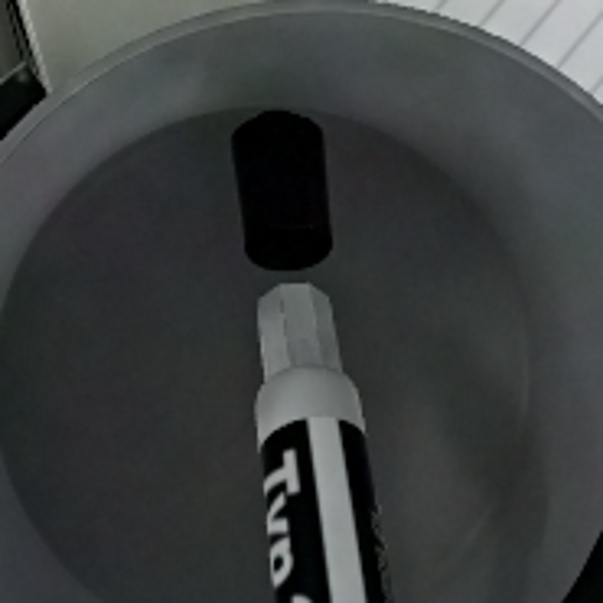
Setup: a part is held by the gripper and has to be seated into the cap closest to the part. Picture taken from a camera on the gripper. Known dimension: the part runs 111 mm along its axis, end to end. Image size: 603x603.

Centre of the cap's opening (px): [289, 249]
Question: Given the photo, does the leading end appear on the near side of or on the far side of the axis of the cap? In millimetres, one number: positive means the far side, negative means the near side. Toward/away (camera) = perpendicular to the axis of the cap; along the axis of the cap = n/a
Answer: -3.7
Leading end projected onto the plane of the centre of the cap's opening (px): [285, 238]
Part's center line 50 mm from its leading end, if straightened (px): [317, 587]
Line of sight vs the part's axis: 47 degrees
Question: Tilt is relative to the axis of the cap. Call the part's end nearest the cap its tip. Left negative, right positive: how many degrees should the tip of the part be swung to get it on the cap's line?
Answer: 2°
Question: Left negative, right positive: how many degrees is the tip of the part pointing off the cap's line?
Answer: -2°
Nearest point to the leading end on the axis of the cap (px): [296, 318]
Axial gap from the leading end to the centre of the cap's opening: 14.6 mm
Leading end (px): [292, 308]
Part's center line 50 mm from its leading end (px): [328, 557]
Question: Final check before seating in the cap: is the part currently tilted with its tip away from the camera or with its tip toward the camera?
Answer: It is tilted with its tip 13° away from the camera.
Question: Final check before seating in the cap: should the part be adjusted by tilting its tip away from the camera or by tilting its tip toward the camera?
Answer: It should be adjusted by tilting its tip 13° toward the camera.
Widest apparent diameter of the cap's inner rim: 74 px
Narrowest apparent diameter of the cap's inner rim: 39 px
